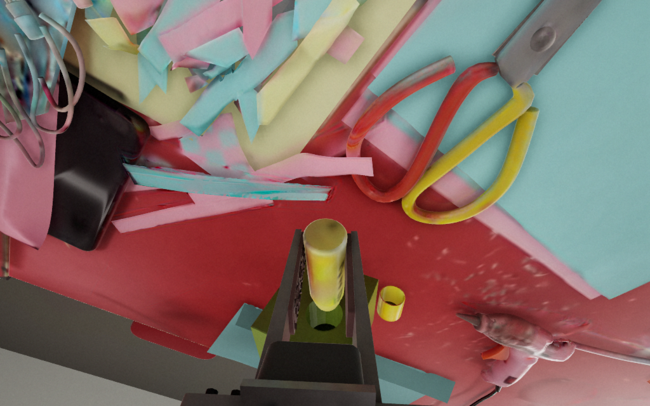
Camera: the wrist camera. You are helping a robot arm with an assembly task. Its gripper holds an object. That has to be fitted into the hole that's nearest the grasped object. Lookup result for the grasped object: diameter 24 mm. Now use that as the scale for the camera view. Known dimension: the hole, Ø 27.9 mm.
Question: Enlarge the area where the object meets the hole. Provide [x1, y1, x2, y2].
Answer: [170, 170, 370, 370]
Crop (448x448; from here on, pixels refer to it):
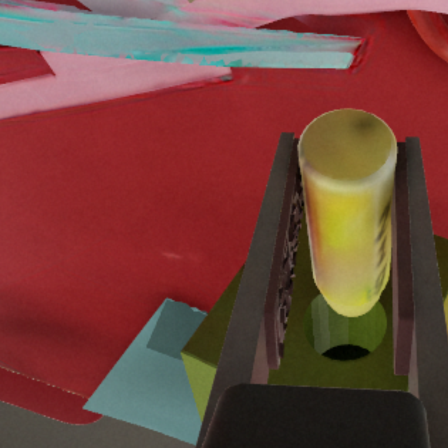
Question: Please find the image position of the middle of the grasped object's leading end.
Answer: (352, 291)
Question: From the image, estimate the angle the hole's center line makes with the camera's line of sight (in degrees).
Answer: 33.5°
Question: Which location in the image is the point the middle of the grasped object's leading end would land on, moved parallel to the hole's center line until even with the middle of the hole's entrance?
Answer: (352, 309)
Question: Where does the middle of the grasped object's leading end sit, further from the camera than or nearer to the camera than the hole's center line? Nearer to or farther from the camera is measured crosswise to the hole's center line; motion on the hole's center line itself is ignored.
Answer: Further
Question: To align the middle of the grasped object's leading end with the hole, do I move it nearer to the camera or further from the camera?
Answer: Nearer
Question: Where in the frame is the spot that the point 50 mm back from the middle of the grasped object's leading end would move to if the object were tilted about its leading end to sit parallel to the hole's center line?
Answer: (349, 185)
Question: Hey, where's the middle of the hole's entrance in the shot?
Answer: (345, 321)
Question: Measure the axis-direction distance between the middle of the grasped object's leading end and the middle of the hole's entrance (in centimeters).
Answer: 1.01 cm
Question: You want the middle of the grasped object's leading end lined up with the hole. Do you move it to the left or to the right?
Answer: Left
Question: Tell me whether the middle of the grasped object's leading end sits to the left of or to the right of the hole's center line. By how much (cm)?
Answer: Right, 0.26 cm
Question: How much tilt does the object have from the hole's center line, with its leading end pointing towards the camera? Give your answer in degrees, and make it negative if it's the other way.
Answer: -11.3
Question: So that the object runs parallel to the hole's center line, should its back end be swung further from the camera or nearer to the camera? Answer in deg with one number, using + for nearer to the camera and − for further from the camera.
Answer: -11.3
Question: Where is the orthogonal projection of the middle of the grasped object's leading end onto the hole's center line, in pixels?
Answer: (344, 303)
